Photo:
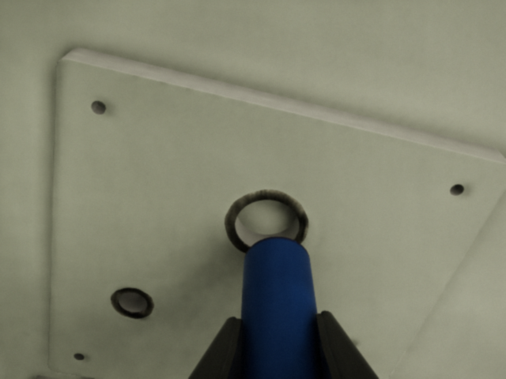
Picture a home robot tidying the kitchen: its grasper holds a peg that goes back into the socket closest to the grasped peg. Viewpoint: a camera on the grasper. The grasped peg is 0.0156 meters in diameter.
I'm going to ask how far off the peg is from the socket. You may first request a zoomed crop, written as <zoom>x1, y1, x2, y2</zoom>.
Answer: <zoom>70, 99, 350, 379</zoom>
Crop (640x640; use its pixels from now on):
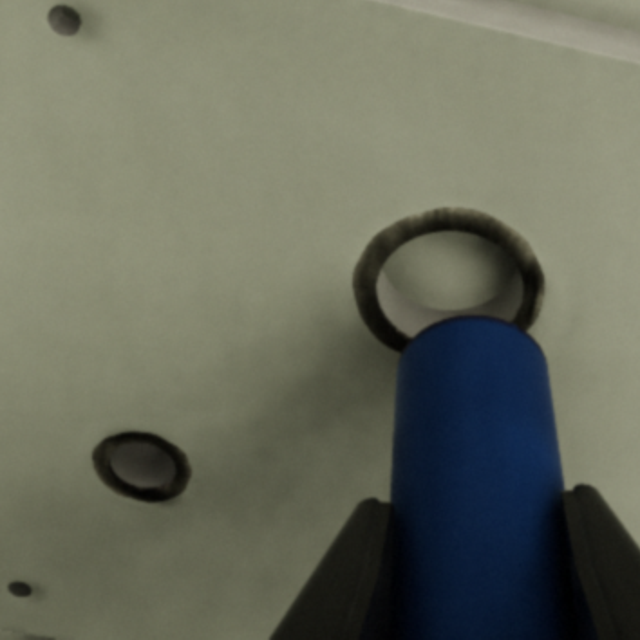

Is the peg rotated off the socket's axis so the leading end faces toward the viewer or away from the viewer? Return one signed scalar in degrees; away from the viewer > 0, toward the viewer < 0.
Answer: 1

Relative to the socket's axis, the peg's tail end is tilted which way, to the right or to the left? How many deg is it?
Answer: 1 degree right

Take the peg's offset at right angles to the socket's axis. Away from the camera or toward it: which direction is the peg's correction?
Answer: Away from the camera.
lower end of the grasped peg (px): (471, 373)
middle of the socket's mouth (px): (449, 292)
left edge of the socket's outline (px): (375, 293)
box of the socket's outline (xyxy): [376, 231, 523, 350]
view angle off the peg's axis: 39 degrees
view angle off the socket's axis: 36 degrees
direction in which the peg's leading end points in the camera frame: [0.01, -0.51, 0.86]
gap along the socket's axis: 16.4 mm
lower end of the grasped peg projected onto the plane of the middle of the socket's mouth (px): (469, 280)
